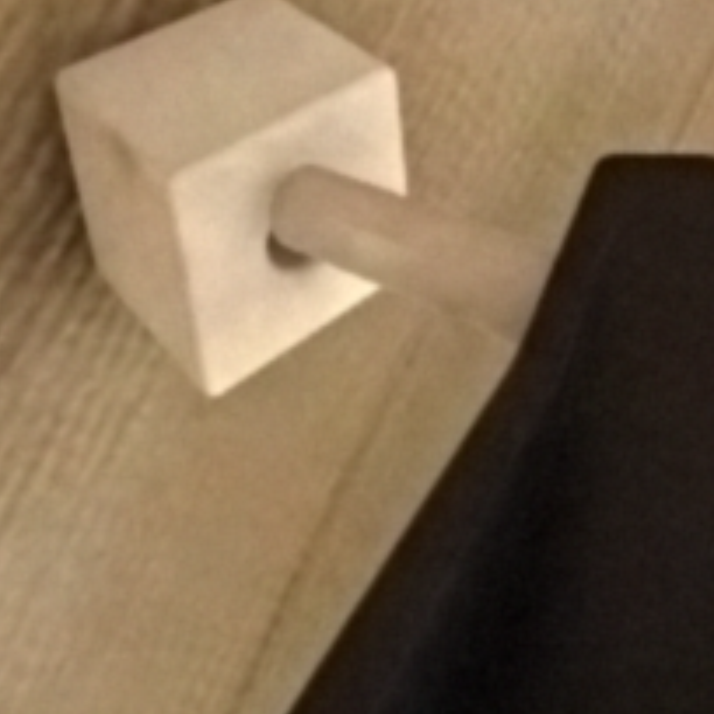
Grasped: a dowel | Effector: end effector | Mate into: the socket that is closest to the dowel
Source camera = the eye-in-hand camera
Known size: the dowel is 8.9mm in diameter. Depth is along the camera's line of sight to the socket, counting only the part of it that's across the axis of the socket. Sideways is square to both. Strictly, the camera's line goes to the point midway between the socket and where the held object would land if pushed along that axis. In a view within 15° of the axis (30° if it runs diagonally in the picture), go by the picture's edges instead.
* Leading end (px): [299, 204]
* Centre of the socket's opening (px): [309, 232]
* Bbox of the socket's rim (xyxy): [269, 189, 347, 275]
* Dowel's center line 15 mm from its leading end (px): [402, 244]
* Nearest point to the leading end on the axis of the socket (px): [316, 238]
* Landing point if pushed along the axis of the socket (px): [292, 198]
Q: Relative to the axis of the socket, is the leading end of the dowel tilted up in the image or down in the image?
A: Down
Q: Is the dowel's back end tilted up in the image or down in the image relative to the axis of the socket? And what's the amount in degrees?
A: 12.9° up
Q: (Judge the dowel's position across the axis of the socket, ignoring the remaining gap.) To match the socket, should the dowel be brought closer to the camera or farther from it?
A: Farther
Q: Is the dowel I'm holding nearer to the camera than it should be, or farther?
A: It's nearer than it should be.
